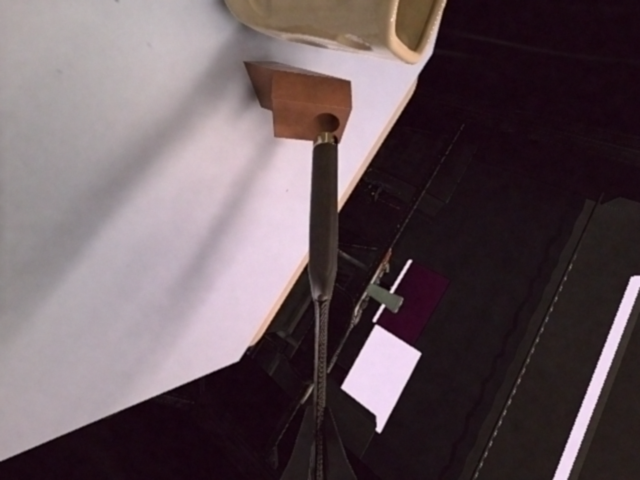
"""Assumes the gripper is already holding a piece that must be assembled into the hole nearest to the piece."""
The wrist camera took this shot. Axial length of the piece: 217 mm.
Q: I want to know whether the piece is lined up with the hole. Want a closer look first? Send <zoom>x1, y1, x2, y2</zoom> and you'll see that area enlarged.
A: <zoom>280, 90, 430, 240</zoom>
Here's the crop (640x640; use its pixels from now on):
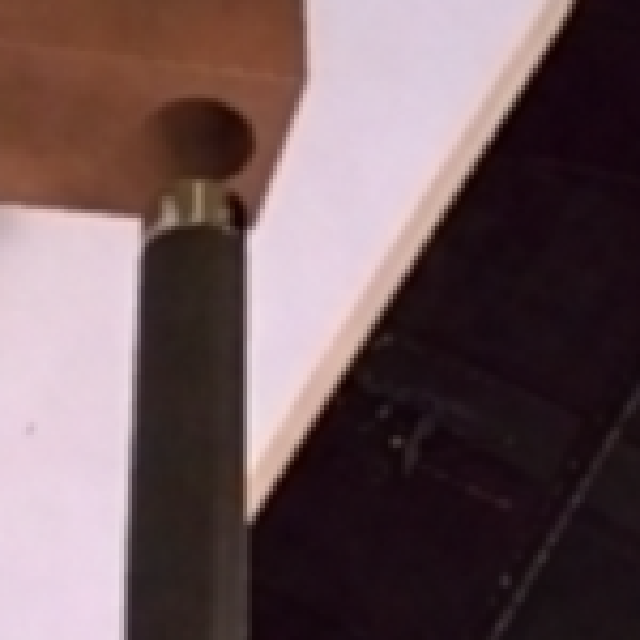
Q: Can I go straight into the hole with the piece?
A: Yes. It's lined up and straight, so slide it straight in.
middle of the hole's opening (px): (195, 145)
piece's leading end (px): (195, 209)
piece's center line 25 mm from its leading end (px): (195, 341)
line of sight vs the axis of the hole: 48°
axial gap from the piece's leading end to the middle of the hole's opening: 13 mm
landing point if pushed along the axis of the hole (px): (194, 145)
